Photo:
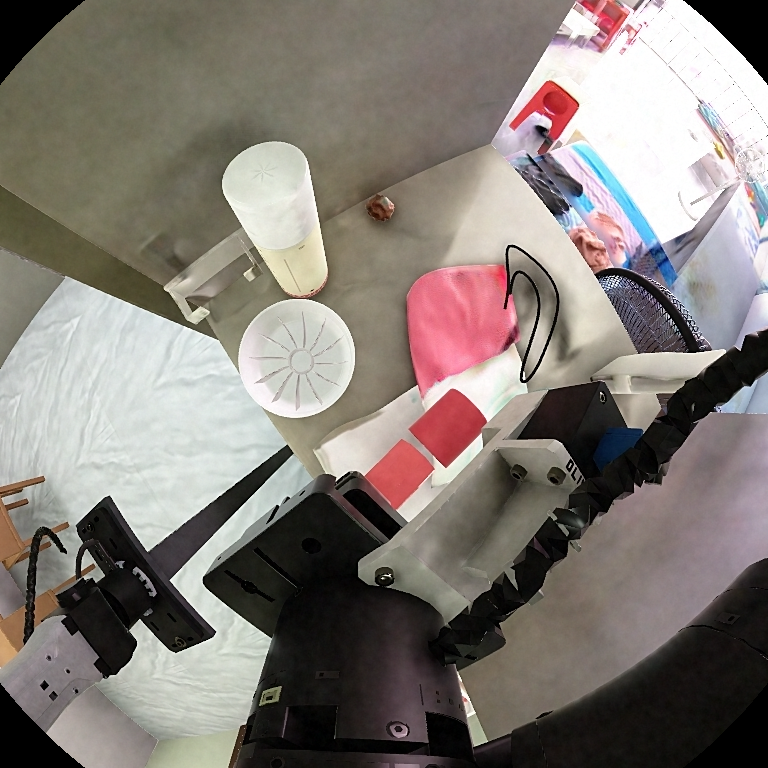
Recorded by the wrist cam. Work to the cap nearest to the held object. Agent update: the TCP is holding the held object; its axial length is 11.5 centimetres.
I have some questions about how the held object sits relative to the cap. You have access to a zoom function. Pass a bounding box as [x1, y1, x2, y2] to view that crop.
[340, 400, 460, 520]
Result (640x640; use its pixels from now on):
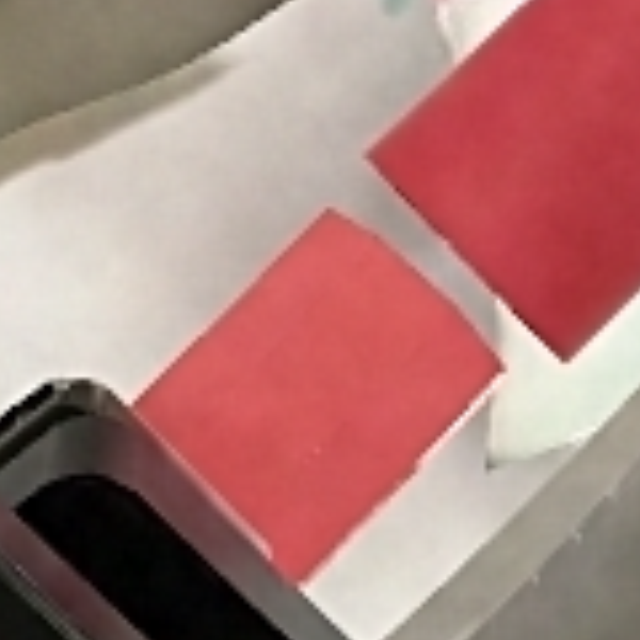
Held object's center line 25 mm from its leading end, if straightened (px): [252, 448]
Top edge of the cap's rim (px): [367, 159]

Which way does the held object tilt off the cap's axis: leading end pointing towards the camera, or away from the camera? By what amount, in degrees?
Away, 11°

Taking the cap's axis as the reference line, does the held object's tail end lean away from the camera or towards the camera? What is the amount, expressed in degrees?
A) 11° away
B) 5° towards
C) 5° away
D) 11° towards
D
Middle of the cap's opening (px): [463, 260]

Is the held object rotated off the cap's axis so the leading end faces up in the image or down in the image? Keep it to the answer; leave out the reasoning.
Up

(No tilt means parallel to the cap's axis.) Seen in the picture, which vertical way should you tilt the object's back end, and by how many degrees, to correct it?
Up, 3°
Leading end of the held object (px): [415, 296]
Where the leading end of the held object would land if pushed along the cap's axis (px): [459, 255]
